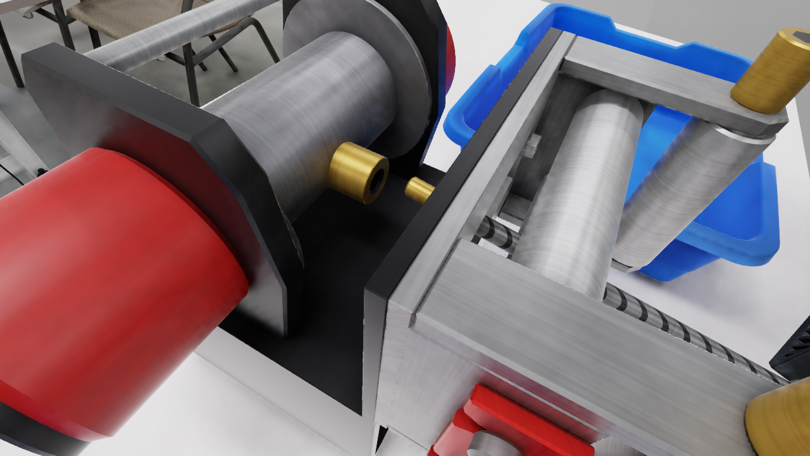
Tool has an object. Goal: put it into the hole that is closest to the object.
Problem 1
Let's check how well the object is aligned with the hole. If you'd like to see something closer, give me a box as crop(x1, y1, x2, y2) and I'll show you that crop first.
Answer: crop(340, 130, 440, 230)
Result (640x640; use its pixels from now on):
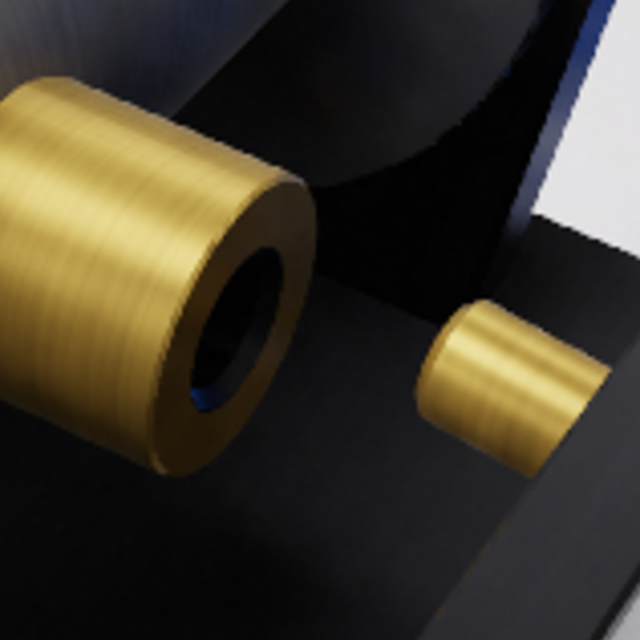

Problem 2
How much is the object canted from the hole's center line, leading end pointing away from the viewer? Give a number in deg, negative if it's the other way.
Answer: -2

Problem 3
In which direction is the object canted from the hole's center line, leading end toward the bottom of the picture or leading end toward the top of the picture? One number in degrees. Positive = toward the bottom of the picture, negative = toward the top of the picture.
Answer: -4

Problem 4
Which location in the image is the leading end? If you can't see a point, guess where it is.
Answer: (443, 353)

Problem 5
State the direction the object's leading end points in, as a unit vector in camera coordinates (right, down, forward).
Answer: [-0.85, -0.49, 0.20]

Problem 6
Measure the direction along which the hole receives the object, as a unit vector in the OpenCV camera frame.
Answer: [-0.87, -0.43, 0.24]

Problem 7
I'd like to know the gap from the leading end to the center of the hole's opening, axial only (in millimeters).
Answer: 12.6

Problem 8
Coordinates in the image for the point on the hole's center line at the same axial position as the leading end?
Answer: (416, 412)

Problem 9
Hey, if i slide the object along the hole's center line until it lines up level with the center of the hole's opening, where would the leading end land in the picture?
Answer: (263, 271)
